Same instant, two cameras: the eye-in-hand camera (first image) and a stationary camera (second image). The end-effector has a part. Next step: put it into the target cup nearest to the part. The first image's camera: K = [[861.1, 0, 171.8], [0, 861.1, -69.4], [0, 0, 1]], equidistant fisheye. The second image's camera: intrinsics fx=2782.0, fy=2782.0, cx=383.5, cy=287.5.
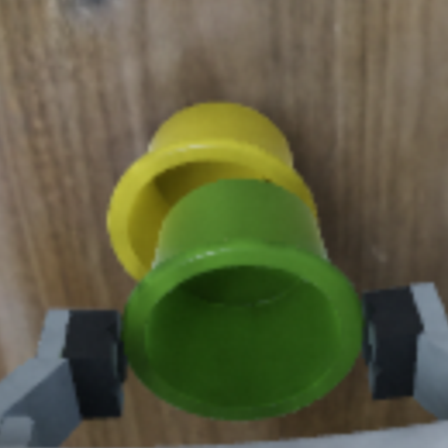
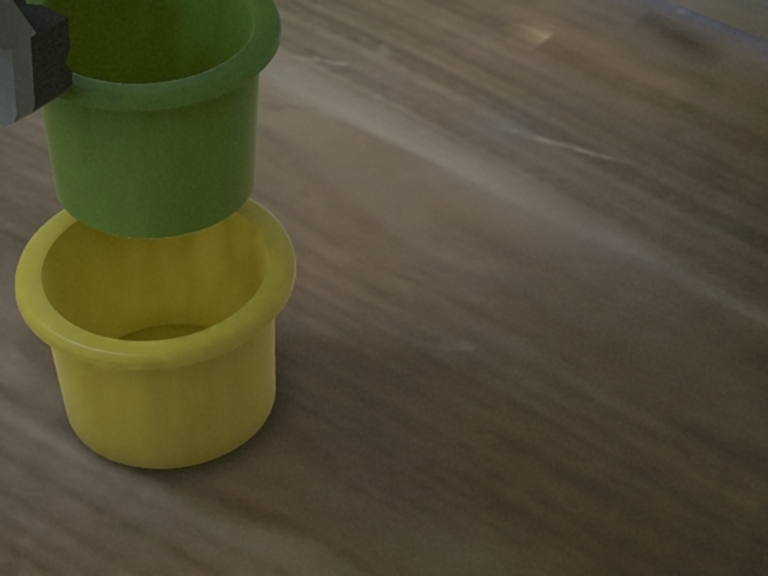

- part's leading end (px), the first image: (239, 244)
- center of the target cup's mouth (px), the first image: (211, 233)
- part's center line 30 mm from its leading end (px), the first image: (242, 323)
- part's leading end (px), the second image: (155, 180)
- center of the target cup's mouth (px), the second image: (154, 263)
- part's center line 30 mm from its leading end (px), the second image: (146, 51)
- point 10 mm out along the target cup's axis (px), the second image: (149, 224)
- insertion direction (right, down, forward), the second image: [0.04, 0.76, 0.65]
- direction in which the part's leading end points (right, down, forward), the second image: [0.01, 0.79, 0.61]
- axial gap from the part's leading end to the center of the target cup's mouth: 13.0 mm
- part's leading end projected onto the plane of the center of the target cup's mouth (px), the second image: (161, 232)
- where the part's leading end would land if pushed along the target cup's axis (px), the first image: (241, 215)
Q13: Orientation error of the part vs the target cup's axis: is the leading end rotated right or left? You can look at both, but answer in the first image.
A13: left
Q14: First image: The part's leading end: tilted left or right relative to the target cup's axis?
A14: left
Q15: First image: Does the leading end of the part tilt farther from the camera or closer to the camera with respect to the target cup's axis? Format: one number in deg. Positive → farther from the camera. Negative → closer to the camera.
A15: 0.7
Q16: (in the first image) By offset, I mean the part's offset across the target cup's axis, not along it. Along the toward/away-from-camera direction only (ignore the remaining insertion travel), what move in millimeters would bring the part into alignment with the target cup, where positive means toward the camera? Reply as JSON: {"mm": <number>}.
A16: {"mm": -6.6}
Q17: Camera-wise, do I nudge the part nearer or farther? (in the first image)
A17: farther
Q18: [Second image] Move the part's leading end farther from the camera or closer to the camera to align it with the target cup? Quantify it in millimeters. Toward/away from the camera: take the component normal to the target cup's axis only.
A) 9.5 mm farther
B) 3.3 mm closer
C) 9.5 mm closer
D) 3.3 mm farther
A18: C
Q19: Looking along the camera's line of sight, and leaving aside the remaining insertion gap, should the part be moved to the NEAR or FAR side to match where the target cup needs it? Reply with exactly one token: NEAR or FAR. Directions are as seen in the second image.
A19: NEAR
